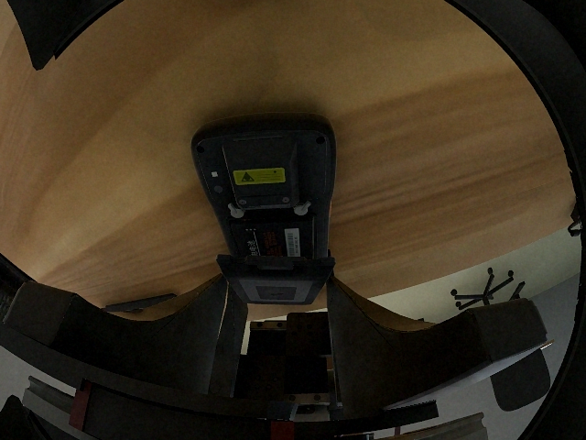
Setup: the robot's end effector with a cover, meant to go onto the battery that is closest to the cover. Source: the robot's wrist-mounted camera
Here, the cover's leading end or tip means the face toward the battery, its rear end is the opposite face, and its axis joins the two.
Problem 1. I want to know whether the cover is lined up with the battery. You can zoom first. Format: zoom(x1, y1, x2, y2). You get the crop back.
zoom(200, 160, 380, 340)
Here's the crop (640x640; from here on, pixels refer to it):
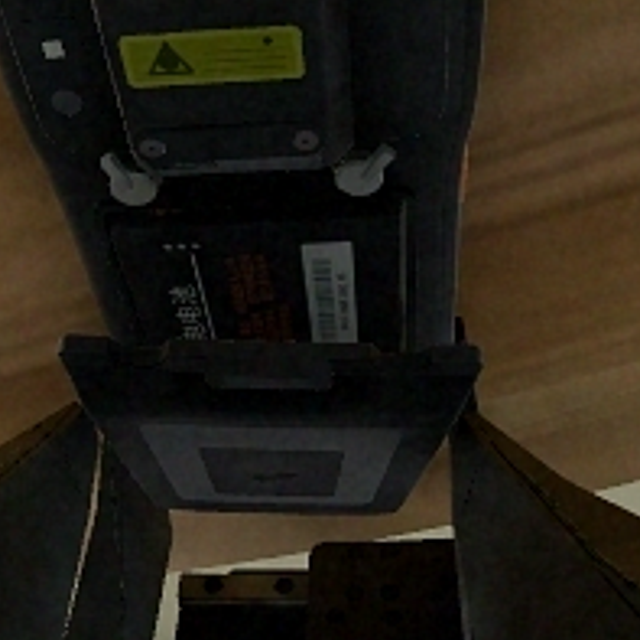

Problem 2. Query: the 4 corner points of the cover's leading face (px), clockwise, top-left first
(52, 331), (489, 343), (409, 481), (146, 475)

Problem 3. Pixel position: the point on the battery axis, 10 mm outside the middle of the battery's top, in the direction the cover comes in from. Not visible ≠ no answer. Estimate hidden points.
(272, 394)

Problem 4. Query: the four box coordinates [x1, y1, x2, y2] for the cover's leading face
[52, 331, 489, 481]

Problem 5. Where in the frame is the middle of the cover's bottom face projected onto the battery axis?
(270, 433)

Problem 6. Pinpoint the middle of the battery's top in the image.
(274, 350)

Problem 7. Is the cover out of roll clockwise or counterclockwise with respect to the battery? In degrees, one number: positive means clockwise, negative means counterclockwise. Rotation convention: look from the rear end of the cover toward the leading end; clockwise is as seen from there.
6

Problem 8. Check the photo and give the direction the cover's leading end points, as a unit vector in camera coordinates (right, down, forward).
[0.01, -0.88, 0.48]

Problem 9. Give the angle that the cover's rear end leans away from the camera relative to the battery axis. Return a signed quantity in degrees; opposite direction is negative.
14

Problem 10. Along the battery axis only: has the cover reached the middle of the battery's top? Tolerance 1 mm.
No

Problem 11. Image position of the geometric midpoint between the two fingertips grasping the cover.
(271, 402)

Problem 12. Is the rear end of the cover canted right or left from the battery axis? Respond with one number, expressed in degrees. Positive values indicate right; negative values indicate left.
1

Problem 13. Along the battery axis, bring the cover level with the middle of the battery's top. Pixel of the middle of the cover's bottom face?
(277, 344)

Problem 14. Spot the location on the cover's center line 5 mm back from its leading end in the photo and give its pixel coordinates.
(273, 454)

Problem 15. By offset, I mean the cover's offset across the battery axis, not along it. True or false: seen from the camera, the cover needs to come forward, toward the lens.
False

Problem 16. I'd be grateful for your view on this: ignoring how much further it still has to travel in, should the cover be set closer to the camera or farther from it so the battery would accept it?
farther

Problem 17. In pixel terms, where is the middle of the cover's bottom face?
(274, 428)
